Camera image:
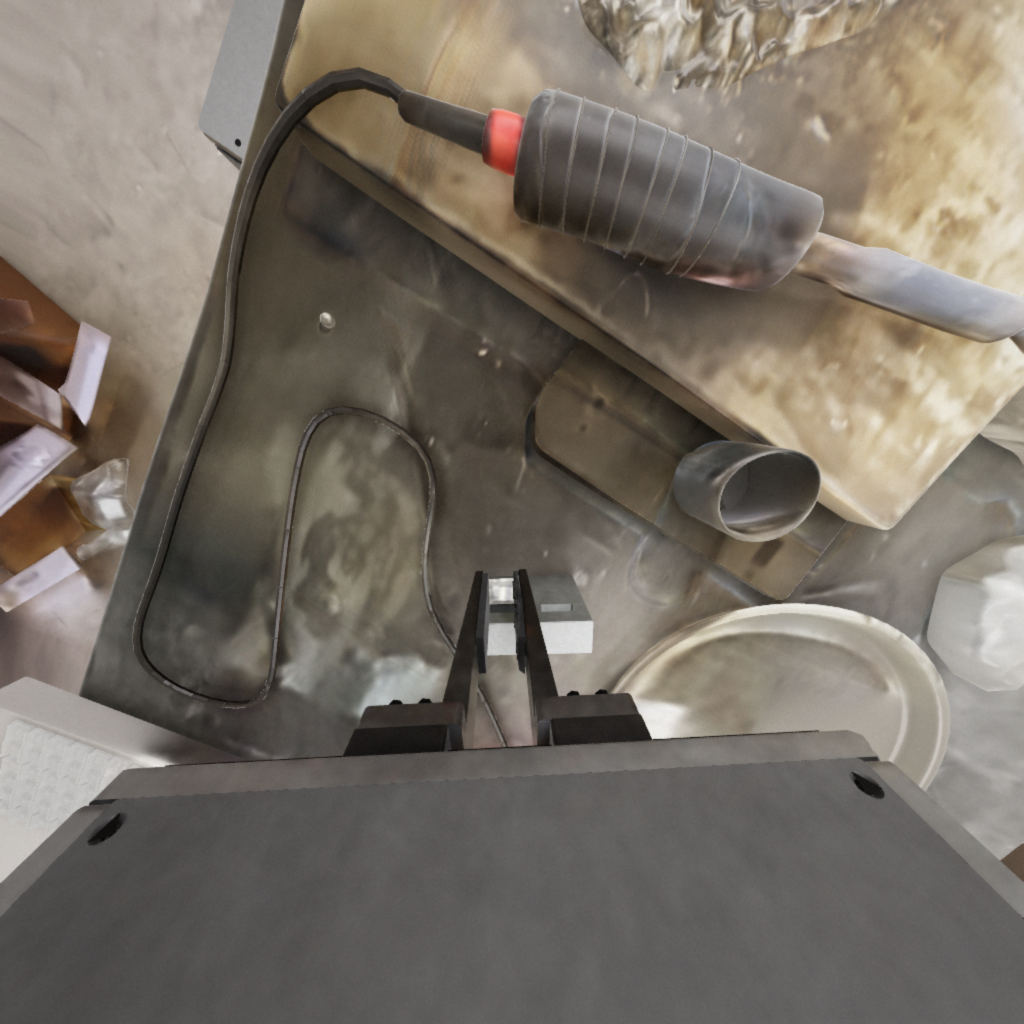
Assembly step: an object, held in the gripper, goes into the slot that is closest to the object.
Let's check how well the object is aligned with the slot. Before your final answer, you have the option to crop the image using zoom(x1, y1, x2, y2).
zoom(440, 550, 540, 650)
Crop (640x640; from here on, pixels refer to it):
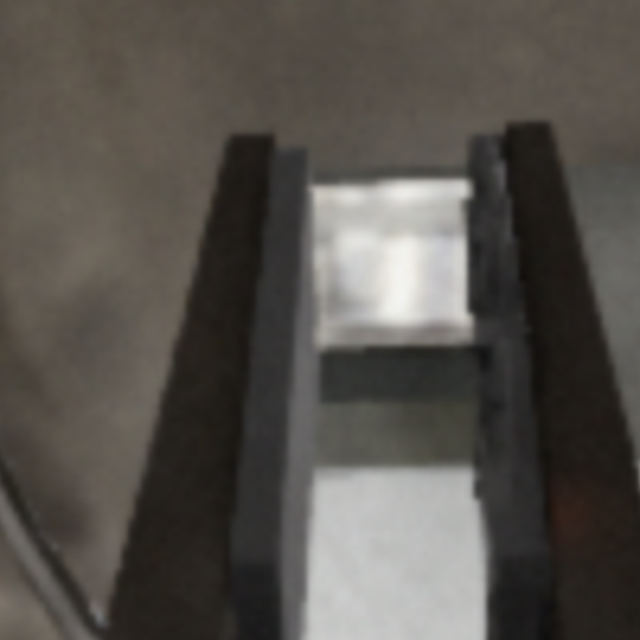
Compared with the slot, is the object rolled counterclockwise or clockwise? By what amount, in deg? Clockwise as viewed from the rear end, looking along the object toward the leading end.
counterclockwise, 1°
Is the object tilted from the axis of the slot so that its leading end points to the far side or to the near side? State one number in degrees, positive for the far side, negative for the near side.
-20
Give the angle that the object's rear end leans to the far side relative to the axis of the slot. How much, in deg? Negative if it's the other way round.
20
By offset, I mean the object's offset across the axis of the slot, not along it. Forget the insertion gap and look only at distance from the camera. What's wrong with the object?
Too close to the camera.
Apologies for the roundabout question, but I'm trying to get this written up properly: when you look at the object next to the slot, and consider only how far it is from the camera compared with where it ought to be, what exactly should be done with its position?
Move it farther from the camera
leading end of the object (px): (397, 341)
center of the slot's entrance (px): (405, 377)
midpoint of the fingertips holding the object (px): (394, 236)
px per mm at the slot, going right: 11.4
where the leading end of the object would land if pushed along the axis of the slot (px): (399, 418)
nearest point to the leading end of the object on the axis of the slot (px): (402, 302)
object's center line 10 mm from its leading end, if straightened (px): (393, 232)
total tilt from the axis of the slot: 20°
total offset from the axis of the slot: 6.3 mm
